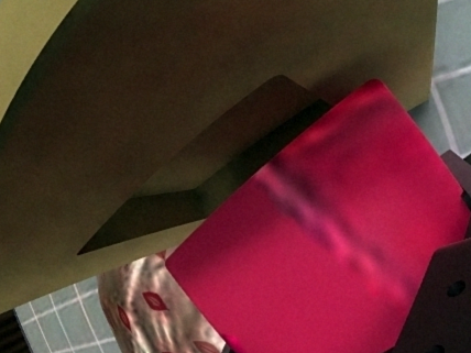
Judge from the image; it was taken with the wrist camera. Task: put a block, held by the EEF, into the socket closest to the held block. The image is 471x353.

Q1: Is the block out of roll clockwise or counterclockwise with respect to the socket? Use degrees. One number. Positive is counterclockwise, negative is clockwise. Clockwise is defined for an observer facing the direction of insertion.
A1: 0

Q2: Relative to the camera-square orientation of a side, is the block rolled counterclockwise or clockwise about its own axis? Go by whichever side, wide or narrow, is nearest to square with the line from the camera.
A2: Counterclockwise

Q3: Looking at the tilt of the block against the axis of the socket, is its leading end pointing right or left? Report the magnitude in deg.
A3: 8° left

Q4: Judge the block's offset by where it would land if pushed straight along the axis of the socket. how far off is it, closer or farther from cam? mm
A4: farther, 6.4 mm
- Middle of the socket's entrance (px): (228, 174)
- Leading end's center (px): (294, 167)
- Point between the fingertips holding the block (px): (360, 249)
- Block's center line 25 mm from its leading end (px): (342, 229)
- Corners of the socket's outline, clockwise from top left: (74, 256), (279, 72), (354, 121), (209, 217)
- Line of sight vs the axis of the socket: 76°
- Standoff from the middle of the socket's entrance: 6.9 mm
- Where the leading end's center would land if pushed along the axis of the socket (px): (283, 148)
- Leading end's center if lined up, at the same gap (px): (239, 194)
